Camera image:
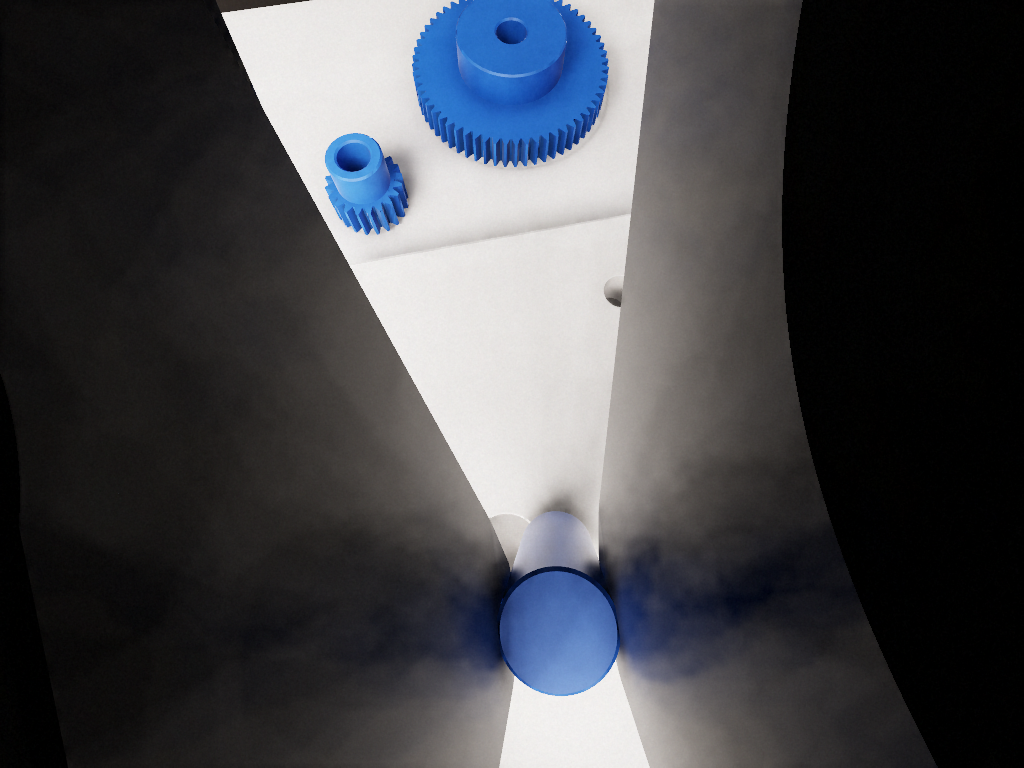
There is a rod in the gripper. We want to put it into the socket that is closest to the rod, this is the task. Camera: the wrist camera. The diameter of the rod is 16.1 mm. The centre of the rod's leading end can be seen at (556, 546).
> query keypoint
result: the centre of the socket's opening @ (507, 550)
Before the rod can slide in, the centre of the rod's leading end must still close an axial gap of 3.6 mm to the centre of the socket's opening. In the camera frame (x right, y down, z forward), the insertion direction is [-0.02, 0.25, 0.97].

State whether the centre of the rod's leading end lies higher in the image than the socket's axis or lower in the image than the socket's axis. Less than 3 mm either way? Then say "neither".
neither

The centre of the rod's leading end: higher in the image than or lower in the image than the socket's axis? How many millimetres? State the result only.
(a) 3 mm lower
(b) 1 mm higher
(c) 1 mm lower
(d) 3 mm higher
b

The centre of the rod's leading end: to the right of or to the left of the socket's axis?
right

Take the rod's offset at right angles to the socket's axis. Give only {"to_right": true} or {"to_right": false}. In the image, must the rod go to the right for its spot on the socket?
{"to_right": false}

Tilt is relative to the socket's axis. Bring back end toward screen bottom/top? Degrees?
Toward screen top, 9°

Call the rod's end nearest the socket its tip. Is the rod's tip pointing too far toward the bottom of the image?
No

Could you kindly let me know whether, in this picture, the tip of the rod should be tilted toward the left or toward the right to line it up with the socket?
The tip should be tilted toward the left.

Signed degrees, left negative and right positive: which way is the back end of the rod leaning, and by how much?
-6°

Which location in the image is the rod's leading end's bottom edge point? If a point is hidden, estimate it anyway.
(557, 583)

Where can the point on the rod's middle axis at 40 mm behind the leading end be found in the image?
(557, 606)

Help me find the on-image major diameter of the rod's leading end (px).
73 px

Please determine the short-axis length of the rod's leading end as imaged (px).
70 px

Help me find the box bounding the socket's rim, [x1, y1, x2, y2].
[471, 513, 543, 589]

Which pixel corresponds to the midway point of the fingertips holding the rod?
(552, 589)

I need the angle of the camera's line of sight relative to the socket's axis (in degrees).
4 degrees

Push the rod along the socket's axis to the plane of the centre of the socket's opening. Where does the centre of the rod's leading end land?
(554, 546)

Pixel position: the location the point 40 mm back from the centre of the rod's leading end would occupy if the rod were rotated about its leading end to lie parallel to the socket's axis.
(585, 563)

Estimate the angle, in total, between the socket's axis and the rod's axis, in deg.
11 degrees
